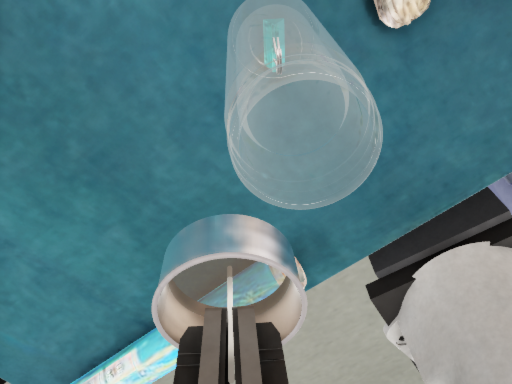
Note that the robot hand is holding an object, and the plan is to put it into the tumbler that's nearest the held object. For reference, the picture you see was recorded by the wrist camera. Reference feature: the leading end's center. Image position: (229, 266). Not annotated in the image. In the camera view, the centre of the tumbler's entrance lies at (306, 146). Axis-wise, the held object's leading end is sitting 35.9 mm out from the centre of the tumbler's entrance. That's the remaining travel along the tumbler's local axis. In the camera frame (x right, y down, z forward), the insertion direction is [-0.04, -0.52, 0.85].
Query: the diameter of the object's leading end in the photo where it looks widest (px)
131
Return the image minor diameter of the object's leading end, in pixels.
97
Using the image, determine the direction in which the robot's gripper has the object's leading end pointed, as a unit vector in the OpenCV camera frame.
[-0.06, -0.55, 0.83]
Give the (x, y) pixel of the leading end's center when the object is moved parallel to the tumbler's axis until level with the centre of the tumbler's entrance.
(230, 211)
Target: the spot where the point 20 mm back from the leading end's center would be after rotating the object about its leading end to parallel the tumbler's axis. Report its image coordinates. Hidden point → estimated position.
(229, 306)
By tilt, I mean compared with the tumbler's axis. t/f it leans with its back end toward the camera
false
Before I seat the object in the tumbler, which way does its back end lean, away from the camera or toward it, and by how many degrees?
Away from the camera, by 2 degrees.
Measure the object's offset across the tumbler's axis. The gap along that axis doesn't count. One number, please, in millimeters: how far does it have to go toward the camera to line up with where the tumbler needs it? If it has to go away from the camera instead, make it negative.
+26.1 mm
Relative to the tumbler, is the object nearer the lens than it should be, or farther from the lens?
Farther
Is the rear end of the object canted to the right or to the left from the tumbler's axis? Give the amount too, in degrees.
1 deg right
